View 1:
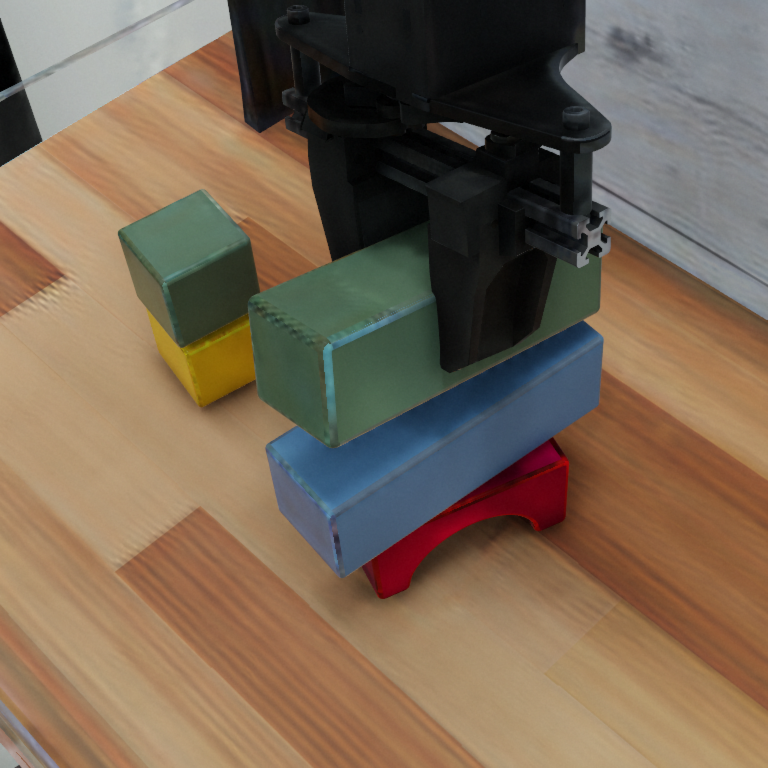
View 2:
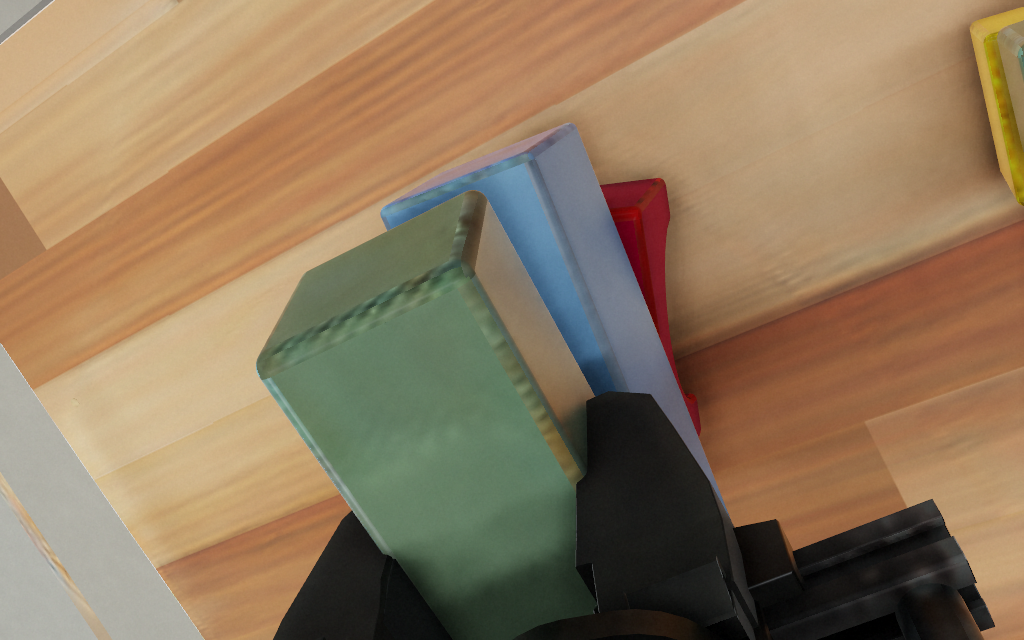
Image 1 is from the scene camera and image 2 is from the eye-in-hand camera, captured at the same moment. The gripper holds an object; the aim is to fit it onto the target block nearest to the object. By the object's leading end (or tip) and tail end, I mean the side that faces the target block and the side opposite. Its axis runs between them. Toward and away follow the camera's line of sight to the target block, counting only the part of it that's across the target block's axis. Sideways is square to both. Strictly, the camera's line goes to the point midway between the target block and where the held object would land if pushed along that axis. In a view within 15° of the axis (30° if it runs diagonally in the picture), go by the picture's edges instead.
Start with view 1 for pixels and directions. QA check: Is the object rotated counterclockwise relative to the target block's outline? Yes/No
Yes
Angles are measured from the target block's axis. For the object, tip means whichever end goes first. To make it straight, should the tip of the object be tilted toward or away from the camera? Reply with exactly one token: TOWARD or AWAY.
AWAY
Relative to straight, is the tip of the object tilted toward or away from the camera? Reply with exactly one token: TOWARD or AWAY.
TOWARD
